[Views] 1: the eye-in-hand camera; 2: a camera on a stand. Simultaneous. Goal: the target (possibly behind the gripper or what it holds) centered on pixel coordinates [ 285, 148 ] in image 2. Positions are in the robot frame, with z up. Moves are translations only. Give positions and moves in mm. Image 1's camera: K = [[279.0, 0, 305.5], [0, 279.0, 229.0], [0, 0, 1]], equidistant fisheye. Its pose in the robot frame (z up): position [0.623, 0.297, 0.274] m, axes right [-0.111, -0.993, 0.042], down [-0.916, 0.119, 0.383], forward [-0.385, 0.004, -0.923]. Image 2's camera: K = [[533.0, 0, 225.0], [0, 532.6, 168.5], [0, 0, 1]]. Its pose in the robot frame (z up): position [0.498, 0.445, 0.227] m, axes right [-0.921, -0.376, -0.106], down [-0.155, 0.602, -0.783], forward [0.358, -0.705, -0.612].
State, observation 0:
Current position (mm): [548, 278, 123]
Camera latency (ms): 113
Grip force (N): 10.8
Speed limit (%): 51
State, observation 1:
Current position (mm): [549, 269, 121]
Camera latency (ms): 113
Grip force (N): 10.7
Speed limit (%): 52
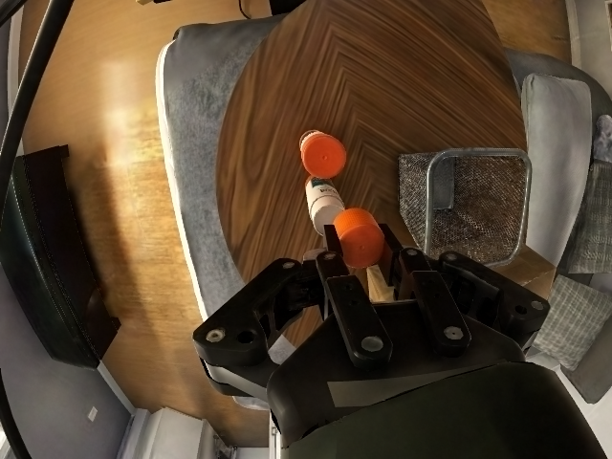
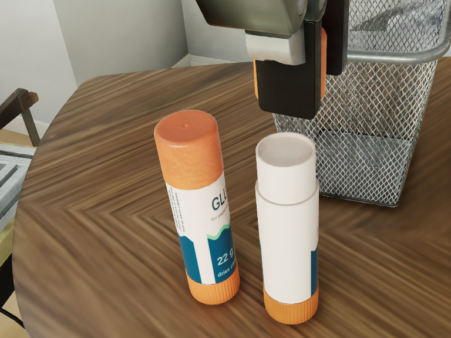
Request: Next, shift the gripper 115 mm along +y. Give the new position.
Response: [549, 384, 121]
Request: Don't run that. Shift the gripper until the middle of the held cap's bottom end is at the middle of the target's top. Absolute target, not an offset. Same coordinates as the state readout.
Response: [548, 281, 101]
